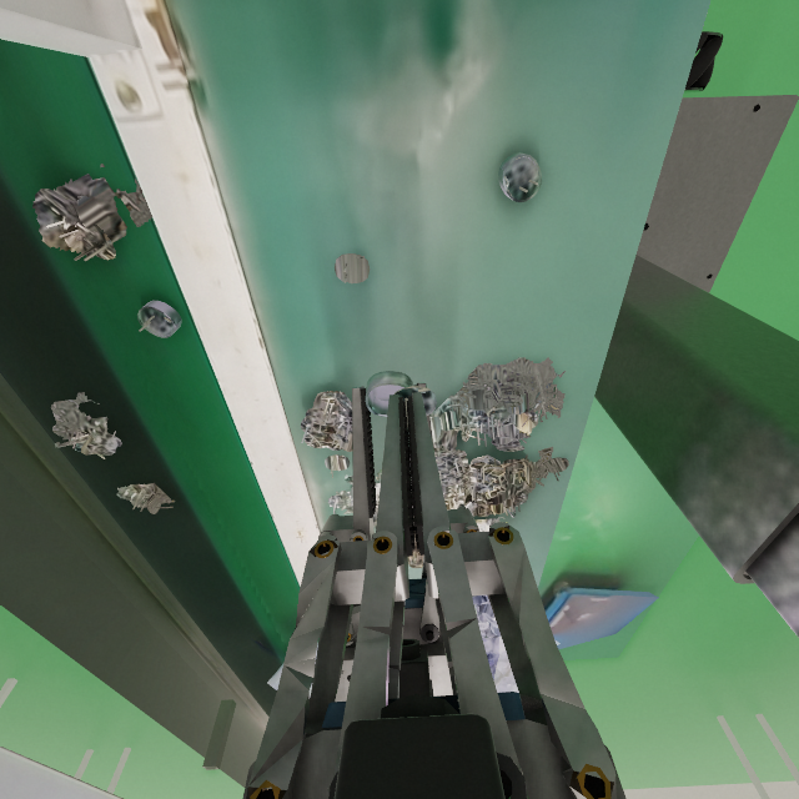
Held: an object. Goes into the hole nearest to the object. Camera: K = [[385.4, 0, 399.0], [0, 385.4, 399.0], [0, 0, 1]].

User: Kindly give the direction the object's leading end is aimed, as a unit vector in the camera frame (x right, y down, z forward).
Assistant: [-0.02, -0.57, 0.82]
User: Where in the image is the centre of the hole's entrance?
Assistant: [389, 400]
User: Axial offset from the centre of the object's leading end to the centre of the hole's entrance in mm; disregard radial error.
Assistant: 6.9 mm
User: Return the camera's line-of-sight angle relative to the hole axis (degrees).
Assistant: 36.0
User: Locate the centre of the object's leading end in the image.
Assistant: [413, 402]
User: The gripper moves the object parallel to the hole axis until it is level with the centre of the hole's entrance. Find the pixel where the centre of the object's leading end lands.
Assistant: [413, 394]
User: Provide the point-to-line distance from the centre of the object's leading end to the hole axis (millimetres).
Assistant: 13.1
